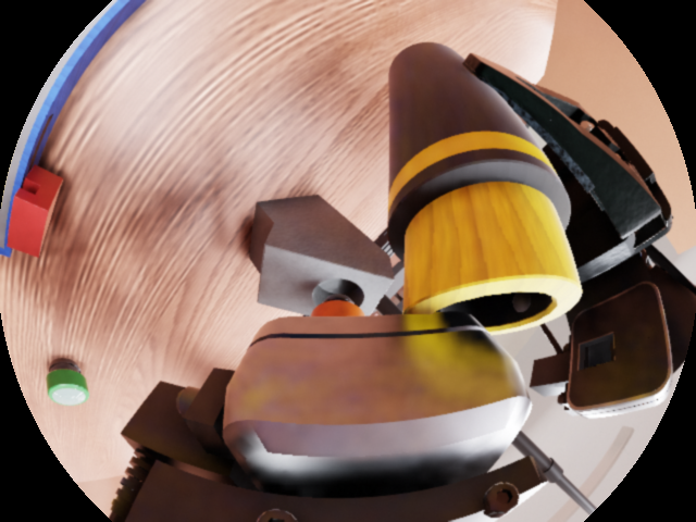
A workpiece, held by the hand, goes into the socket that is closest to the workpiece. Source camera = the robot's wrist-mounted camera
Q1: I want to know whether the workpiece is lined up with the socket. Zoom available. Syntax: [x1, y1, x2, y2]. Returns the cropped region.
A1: [290, 240, 400, 350]
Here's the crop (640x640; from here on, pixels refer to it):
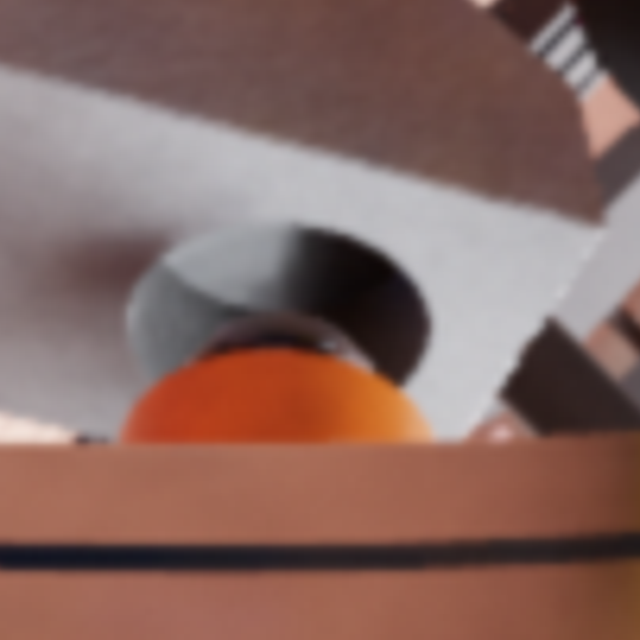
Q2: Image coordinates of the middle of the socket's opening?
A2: (278, 333)
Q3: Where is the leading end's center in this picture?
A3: (278, 373)
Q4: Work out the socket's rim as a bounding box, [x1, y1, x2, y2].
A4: [127, 223, 430, 426]
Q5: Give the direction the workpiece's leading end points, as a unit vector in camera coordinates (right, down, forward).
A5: [-0.02, -0.55, 0.84]
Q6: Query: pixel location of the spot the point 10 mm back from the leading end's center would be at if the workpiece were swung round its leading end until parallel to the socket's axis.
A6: (276, 447)
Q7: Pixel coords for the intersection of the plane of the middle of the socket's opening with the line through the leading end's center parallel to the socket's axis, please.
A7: (279, 333)
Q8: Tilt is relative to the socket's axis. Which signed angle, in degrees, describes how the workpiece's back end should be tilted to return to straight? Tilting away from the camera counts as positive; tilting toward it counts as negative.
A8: +6°
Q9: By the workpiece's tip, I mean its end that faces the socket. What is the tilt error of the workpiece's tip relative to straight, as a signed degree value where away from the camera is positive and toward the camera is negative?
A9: +6°
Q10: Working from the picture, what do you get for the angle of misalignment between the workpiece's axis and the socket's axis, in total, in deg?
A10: 6°
